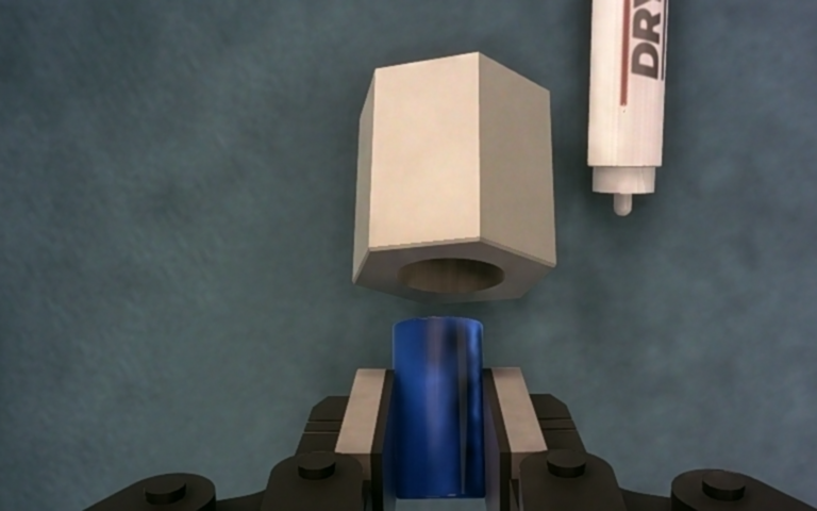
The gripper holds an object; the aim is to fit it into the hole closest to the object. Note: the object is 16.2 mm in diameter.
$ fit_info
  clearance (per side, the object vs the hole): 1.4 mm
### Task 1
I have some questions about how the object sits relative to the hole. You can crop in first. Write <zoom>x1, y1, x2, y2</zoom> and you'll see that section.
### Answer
<zoom>170, 111, 570, 511</zoom>
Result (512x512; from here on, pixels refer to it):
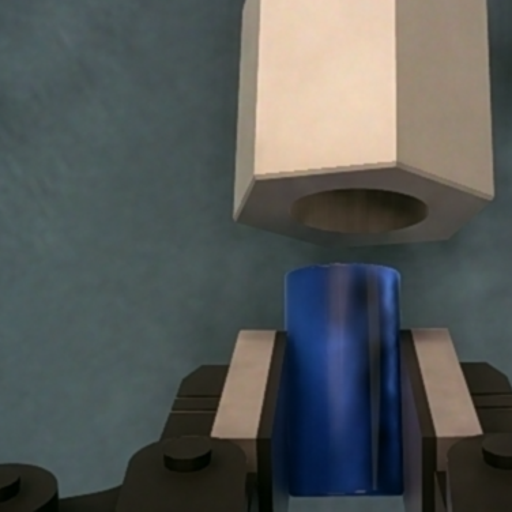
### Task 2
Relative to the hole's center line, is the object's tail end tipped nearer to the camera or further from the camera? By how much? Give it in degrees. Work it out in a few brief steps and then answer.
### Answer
If it were straight, the object would be seen about 75° from end-on
It's seen about 79° from end-on
Its tail end leans 79 - 75 = 4° further from the camera, so its leading end points nearer to the camera
=> 4° further
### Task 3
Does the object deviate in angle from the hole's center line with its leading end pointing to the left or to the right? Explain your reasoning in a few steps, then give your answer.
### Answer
Leading end at [342, 274]
30 mm back along its center line: [346, 495]
If it were straight, that would be at [339, 494]
The difference has a component of 6.3 px to the right
At about 7.52 px/mm, that's 6.3 / 7.52 = 0.8 mm
Its tail end leans asin(0.8 / 30) = 2° that way, so its leading end points to the left
=> Left
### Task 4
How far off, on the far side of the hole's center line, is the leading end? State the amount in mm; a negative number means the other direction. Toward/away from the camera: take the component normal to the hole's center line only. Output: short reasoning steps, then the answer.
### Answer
Leading end at [342, 274], hole at [358, 212]
Gap along the axis ≈ 6.1 mm
Pushed straight in, it lands at [342, 233]
Its miss has a component of 21.6 px further from the camera
Scale that way ≈ 2.2 px/mm
Offset = 21.6 / 2.2 = 9.8 mm
=> +9.8
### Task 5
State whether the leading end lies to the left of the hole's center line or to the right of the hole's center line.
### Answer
Left
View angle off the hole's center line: 72°
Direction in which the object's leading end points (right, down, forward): [-0.01, -0.96, 0.27]
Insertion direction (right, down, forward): [0.02, -0.94, 0.34]
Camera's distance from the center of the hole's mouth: 15.0 cm
